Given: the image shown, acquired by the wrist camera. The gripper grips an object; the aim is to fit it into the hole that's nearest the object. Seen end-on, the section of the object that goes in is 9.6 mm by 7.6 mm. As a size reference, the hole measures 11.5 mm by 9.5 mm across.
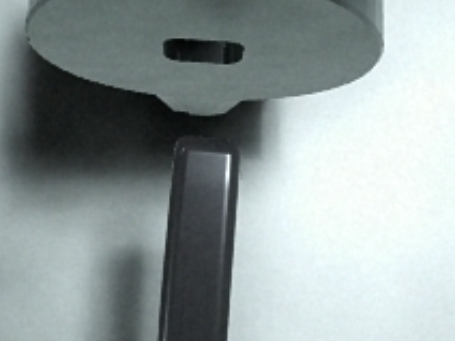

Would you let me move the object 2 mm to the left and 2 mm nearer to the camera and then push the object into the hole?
Not yet. That move goes the wrong way. Swing the object's rear end 5° nearer to the camera, pivoting on its leading end. Shift the object 2 mm to the left and 2 mm further from the camera. Then guide it straight in.
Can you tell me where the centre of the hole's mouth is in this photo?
(203, 51)
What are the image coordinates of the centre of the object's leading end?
(209, 138)
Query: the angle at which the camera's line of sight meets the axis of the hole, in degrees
70°
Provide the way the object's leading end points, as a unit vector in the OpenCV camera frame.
[0.09, -0.99, -0.09]
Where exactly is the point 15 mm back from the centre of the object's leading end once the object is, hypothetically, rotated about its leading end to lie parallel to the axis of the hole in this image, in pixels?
(202, 247)
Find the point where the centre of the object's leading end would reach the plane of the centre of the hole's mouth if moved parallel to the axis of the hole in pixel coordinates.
(215, 48)
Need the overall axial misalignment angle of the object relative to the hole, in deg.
5°
